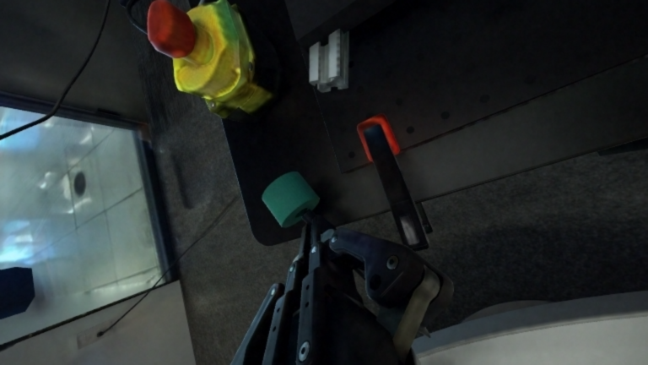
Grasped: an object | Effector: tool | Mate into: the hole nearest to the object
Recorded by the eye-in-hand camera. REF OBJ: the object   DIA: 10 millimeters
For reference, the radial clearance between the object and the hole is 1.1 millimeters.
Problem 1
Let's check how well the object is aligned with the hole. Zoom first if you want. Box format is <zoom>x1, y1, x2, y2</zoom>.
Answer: <zoom>260, 160, 360, 260</zoom>
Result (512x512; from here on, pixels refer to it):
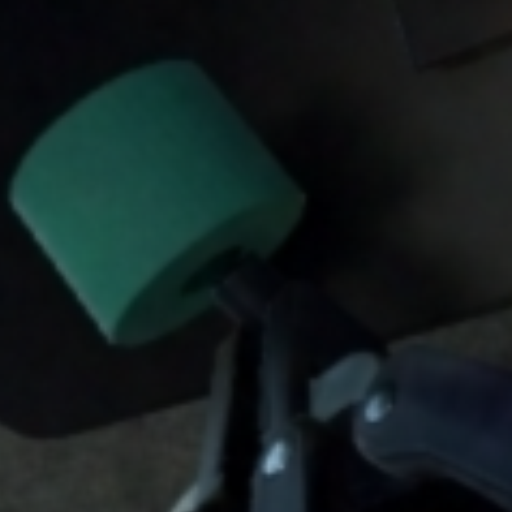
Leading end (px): (230, 270)
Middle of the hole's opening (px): (211, 270)
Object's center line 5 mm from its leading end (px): (253, 292)
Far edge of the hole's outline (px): (217, 277)
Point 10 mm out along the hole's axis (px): (249, 319)
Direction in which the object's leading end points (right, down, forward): [-0.71, -0.70, 0.00]
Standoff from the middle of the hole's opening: 1.9 mm
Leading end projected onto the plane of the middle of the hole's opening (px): (223, 261)
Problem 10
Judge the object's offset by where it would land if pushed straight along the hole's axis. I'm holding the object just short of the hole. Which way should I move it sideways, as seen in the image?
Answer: Left.
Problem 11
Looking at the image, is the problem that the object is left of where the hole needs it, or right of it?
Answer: It's right of it.
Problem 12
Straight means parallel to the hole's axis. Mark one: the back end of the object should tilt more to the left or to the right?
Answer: left
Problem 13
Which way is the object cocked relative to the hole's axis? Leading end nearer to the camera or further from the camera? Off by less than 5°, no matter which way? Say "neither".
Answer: Nearer
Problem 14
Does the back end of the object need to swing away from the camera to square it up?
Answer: No
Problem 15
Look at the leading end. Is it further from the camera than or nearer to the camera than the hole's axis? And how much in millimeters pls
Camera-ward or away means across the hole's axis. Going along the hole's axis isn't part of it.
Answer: Can't tell exactly from this view: somewhere between 4.0 mm nearer and 8.0 mm further. I'd look again from closer, or from another side.
